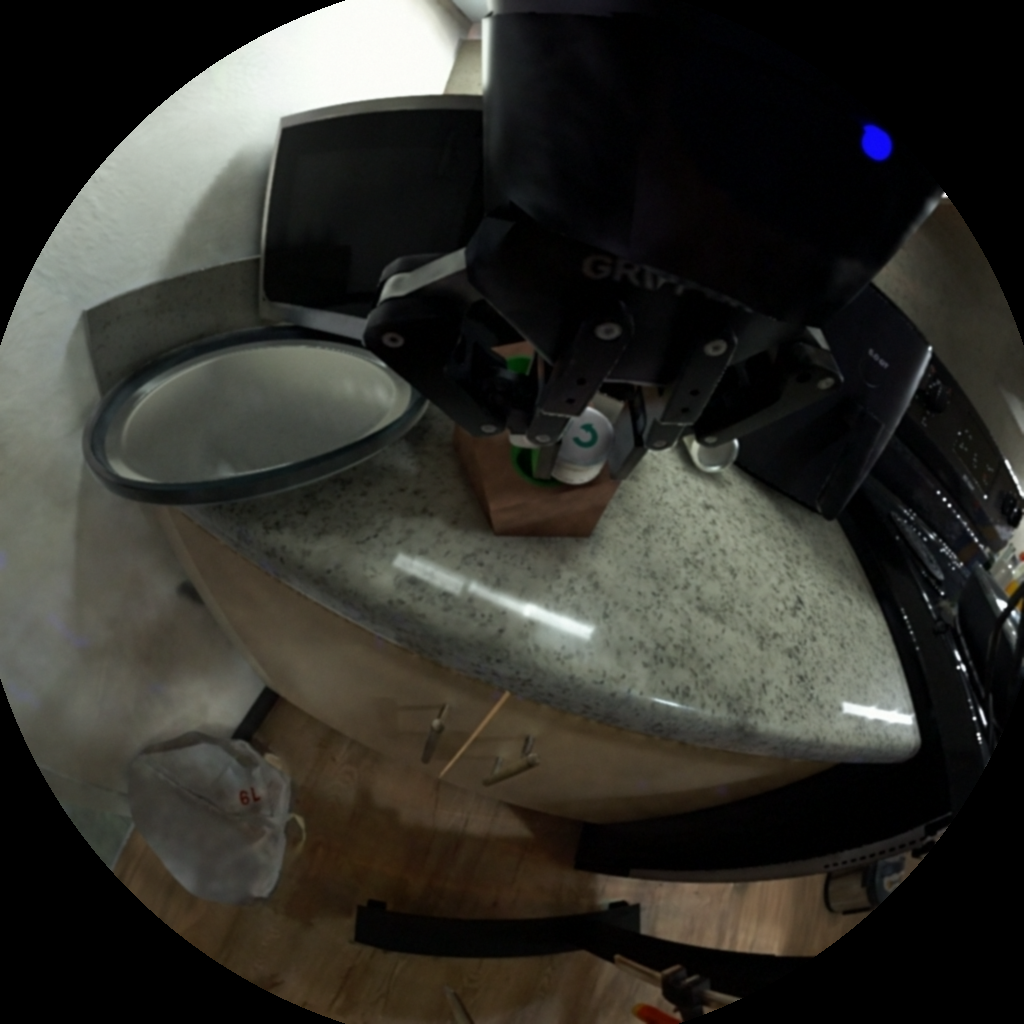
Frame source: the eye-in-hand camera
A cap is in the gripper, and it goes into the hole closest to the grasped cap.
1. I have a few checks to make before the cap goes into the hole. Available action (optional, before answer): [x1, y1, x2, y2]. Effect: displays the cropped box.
[490, 380, 690, 580]
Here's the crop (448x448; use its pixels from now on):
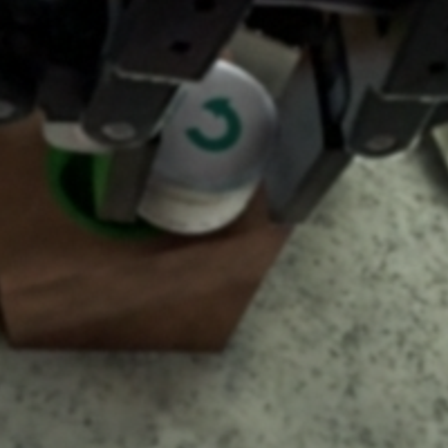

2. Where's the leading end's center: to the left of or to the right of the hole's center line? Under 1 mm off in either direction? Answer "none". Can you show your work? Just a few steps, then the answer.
Leading end at (185, 166), hole at (128, 165)
Gap along the axis ≈ 7.3 mm
Pushed straight in, it lands at (181, 181)
Its miss has a component of 54.6 px right
Scale that way ≈ 4.47 px/mm
Offset = 54.6 / 4.47 = 12.2 mm
=> right

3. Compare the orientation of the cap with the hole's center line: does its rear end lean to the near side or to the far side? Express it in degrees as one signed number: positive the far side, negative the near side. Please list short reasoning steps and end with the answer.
If it were straight, the cap would be seen about 28° from end-on
It's seen about 24° from end-on
Its rear end leans 28 - 24 = 4° to the near side, so its leading end points to the far side
=> -4

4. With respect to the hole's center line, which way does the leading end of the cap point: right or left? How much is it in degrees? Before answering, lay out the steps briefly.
Leading end at (185, 166)
20 mm back along its center line: (202, 127)
If it were straight, that would be at (196, 119)
The difference has a component of 6.8 px right
At about 5.16 px/mm, that's 6.8 / 5.16 = 1.3 mm
Its rear end leans asin(1.3 / 20) = 4° that way, so its leading end points left
=> left, 4°

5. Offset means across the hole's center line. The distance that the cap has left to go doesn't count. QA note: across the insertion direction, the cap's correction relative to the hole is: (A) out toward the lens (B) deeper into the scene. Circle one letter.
B

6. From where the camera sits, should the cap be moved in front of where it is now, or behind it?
behind

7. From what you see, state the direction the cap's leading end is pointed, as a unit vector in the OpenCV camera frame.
[-0.02, 0.23, 0.97]
